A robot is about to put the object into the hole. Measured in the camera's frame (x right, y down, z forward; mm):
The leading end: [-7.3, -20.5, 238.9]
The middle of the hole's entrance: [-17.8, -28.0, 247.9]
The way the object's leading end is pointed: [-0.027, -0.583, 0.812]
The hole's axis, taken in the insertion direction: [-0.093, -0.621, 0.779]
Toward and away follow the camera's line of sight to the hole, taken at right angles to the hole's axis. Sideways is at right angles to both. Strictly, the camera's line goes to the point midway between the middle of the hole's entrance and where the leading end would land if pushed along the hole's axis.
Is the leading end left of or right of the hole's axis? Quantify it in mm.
Right, 9.4 mm
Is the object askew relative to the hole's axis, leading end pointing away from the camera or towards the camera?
Away
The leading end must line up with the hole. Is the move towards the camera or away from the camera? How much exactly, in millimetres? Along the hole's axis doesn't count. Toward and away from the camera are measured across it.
Towards, 0.8 mm
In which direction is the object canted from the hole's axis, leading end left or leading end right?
Right
